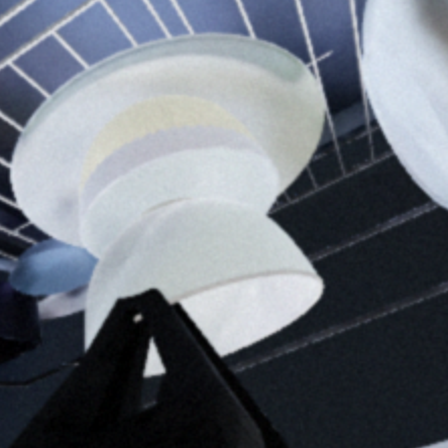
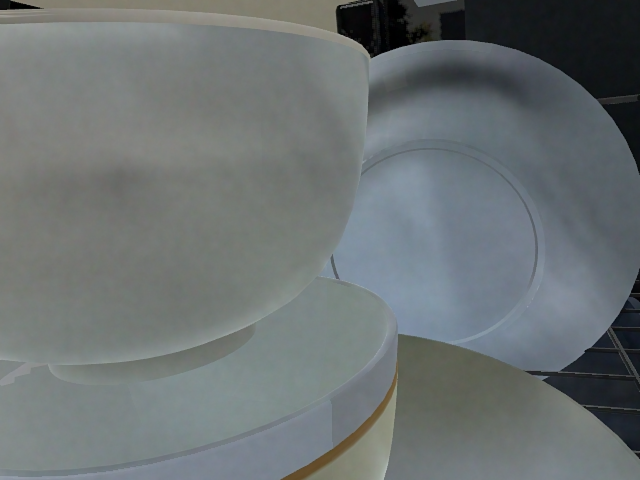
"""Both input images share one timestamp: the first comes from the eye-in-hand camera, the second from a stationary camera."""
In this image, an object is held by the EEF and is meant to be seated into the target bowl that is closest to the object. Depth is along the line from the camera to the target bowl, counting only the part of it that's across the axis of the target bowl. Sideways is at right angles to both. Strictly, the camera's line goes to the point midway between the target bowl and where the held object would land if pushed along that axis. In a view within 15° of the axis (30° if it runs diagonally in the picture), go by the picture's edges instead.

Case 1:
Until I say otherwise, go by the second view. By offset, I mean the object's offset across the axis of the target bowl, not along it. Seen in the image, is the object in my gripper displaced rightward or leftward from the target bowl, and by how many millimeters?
Leftward, 5.5 mm
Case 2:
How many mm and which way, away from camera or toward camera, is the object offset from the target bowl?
4.8 mm toward the camera.
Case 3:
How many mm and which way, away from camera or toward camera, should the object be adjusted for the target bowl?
4.8 mm away from the camera.
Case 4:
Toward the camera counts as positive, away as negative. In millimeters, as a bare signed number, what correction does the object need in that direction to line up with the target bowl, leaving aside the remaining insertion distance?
-4.8
